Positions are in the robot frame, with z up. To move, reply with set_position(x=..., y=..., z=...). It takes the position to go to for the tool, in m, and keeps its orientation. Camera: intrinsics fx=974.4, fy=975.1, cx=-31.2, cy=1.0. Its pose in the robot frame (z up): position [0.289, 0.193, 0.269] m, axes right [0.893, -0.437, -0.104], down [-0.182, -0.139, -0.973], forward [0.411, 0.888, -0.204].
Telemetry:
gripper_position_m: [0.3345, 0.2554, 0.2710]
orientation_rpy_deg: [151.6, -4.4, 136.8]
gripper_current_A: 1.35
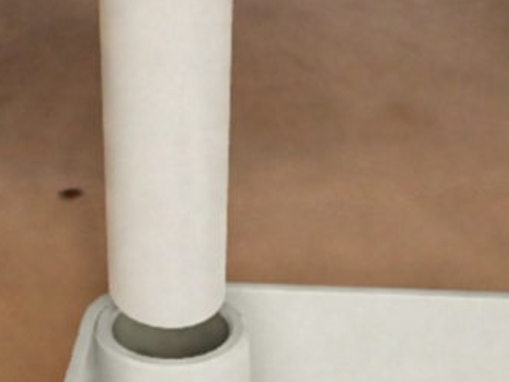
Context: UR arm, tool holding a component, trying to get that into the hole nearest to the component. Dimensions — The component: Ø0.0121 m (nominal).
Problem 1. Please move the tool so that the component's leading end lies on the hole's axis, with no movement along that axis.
set_position(x=0.3343, y=0.2549, z=0.2710)
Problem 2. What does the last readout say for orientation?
[151.6, -4.4, 136.8]
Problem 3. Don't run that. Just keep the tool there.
set_position(x=0.3345, y=0.2554, z=0.2710)
